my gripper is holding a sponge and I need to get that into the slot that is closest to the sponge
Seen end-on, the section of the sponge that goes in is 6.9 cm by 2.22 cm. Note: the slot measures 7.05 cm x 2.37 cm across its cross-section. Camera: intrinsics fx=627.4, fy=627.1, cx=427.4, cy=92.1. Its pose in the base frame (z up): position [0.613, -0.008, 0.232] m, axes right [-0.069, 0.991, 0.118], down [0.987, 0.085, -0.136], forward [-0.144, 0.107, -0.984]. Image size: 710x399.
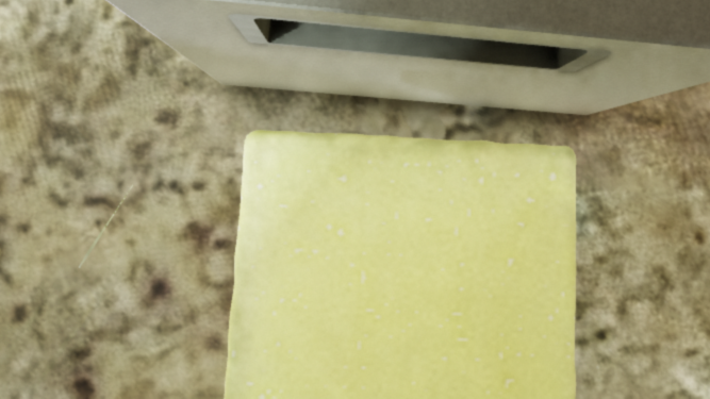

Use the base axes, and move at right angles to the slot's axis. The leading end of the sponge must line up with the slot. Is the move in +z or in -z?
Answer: +z

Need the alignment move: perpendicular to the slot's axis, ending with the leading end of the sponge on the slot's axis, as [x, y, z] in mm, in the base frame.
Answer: [0.0, 0.5, 1.9]

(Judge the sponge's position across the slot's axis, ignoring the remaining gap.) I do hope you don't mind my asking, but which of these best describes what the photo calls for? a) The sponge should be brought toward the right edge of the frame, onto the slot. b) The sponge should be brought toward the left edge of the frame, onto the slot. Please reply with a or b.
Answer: a

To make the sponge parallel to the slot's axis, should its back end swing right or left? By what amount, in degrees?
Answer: left, 1.8 degrees

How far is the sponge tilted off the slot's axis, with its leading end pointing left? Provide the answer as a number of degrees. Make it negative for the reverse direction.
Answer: 1.8

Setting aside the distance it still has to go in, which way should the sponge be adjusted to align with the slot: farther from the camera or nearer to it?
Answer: Nearer

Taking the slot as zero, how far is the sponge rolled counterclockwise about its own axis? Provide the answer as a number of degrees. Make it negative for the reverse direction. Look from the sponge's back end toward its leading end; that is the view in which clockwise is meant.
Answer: 5.0

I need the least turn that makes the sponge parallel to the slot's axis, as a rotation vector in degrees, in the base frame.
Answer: [0, 1, -2]

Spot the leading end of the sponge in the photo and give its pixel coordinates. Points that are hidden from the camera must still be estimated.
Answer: [411, 138]

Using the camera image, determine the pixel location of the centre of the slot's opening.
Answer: [421, 46]

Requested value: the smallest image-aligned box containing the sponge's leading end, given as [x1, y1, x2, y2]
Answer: [244, 127, 576, 148]

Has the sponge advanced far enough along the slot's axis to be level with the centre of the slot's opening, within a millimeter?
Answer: no

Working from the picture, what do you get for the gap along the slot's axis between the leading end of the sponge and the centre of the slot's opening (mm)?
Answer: 21 mm

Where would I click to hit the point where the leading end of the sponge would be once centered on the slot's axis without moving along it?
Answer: [414, 138]

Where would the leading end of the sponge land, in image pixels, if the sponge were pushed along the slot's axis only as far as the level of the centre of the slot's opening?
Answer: [418, 47]
